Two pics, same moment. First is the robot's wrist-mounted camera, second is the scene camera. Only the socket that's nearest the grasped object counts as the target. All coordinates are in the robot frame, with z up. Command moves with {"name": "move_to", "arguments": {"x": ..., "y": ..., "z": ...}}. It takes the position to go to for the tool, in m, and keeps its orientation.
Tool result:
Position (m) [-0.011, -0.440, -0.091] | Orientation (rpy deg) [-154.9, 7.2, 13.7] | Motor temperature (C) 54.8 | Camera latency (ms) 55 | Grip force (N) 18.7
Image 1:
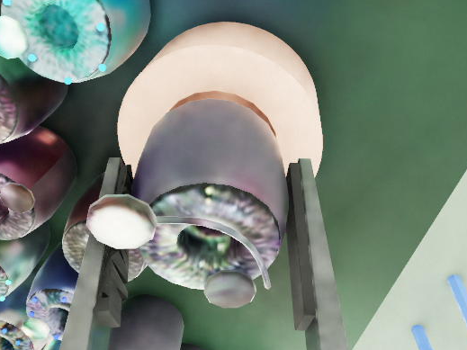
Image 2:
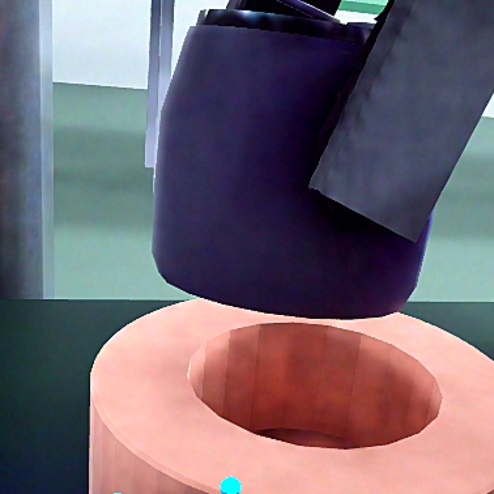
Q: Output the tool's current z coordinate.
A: -0.091 m
